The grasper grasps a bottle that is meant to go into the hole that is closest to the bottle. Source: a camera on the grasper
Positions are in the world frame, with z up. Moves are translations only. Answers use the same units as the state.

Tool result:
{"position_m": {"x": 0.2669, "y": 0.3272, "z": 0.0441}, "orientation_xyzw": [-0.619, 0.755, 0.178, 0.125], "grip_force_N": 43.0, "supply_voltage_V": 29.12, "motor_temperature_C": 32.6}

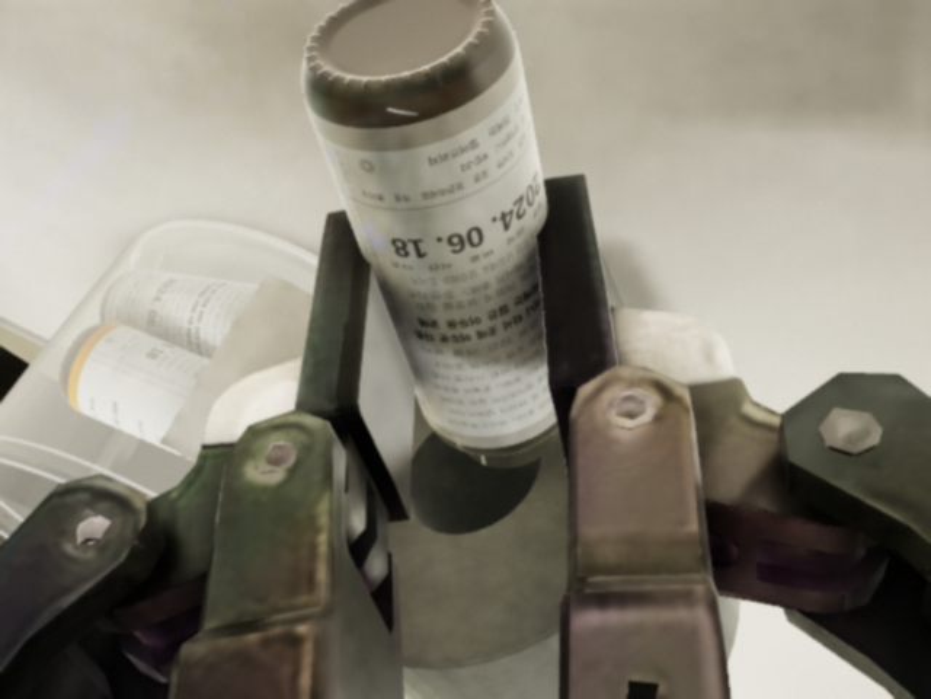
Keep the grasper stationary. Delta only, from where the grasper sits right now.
{"x": 0.0000, "y": 0.0000, "z": 0.0000}
